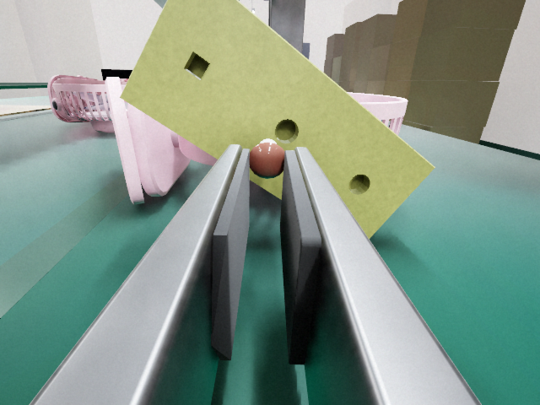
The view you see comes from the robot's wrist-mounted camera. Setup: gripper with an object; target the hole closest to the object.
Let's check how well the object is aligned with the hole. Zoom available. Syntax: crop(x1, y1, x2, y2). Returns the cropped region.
crop(200, 80, 300, 180)
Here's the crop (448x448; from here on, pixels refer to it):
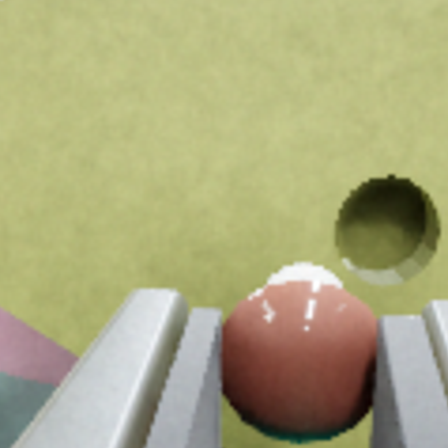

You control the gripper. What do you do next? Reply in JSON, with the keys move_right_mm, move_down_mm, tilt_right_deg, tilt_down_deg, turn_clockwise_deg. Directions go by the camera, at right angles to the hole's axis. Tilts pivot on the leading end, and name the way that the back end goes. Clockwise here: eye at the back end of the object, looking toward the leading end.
{"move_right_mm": 9.8, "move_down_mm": -1.6, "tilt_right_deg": 5, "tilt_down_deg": -13, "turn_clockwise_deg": 0}
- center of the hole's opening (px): x=387, y=231
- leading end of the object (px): x=303, y=305
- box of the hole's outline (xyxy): [335, 177, 439, 284]
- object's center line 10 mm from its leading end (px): x=301, y=368
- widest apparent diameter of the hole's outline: 111 px
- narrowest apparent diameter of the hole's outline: 104 px
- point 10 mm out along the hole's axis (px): x=403, y=250
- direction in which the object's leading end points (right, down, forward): [0.01, -0.60, 0.80]
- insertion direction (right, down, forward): [-0.08, -0.40, 0.91]
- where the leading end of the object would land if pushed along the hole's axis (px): x=284, y=251
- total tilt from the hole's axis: 14°
